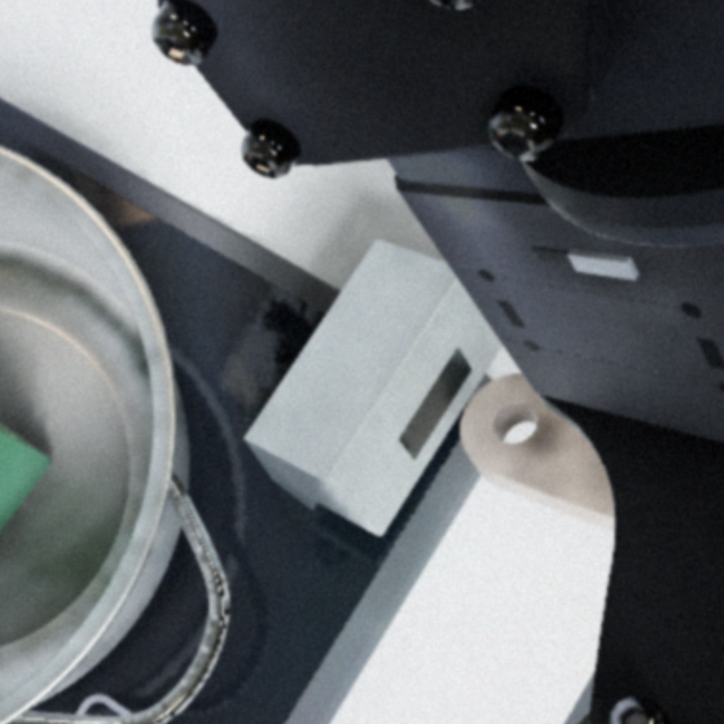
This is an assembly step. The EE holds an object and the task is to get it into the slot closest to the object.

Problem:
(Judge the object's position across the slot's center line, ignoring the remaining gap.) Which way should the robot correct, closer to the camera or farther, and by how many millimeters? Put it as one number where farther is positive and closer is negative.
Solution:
+1.8 mm

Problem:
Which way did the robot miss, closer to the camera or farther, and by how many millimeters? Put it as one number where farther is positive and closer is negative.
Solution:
-1.8 mm

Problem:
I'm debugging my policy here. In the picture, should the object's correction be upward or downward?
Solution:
Downward

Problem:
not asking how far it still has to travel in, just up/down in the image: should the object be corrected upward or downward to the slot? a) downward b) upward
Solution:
a
